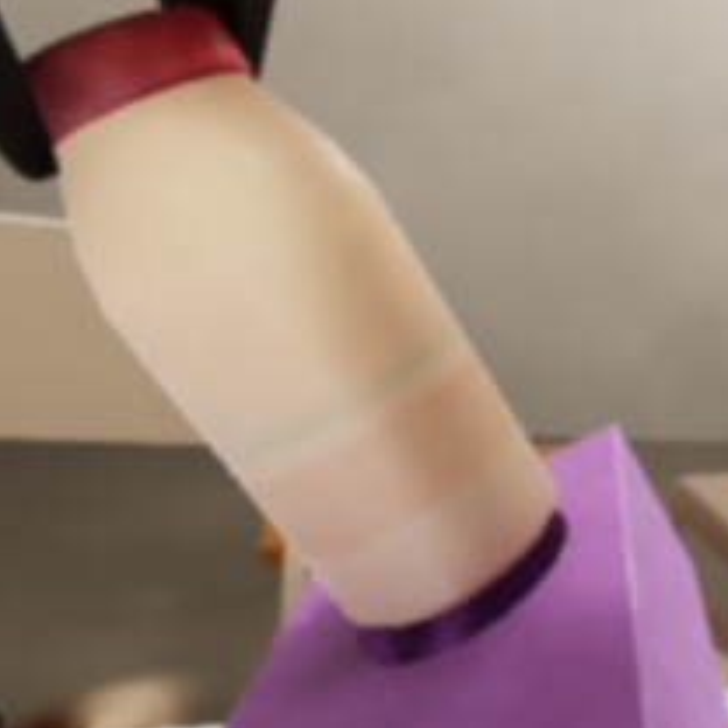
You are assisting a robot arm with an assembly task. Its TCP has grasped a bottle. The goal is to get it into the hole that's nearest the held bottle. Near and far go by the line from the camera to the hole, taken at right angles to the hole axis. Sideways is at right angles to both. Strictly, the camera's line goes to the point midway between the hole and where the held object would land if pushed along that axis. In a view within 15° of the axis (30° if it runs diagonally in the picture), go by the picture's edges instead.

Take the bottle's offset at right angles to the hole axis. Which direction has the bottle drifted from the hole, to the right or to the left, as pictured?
It has drifted to the right.
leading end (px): x=461, y=554
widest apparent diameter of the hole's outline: 247 px
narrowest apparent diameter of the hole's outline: 95 px
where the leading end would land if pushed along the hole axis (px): x=473, y=572
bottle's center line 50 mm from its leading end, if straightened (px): x=266, y=274
